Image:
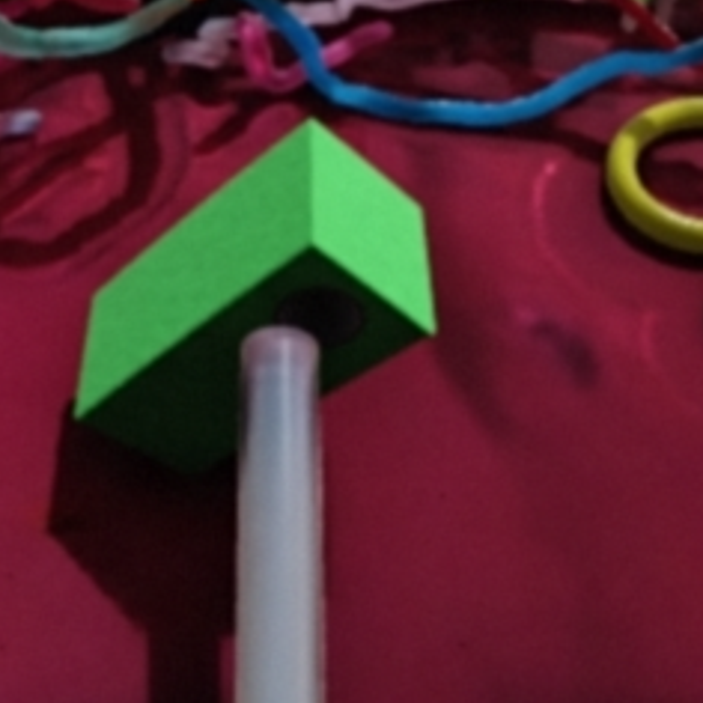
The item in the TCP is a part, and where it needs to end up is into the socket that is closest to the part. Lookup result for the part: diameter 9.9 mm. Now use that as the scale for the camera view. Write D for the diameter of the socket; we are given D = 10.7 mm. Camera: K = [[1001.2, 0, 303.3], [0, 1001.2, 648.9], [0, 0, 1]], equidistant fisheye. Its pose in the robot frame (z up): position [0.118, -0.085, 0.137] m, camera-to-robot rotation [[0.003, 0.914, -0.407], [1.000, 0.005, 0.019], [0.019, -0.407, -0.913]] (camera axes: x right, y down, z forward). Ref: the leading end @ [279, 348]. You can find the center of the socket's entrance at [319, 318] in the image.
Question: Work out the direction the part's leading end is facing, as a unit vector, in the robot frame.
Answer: [-0.99, -0.01, 0.12]
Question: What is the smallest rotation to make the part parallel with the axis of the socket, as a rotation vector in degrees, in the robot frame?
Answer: [0, -7, -1]
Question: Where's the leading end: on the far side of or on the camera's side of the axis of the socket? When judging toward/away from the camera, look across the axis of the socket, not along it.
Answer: far side
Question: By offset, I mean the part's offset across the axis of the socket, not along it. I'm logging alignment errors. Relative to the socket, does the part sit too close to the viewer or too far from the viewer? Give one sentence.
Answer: It sits too far from the viewer.
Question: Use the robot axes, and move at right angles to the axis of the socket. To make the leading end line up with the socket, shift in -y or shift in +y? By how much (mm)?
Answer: 5.2 mm +y
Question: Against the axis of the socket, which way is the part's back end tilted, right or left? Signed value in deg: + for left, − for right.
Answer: -1
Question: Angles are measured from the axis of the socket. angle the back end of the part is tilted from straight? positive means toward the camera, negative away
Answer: -7°
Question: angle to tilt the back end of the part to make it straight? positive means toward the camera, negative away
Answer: +7°
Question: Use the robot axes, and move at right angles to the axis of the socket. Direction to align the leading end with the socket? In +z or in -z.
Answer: +z
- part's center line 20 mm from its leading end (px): [279, 483]
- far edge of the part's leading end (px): [280, 369]
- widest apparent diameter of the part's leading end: 76 px
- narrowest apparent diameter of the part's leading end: 43 px
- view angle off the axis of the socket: 47°
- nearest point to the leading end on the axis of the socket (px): [319, 340]
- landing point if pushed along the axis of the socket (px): [279, 327]
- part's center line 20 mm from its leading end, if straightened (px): [277, 473]
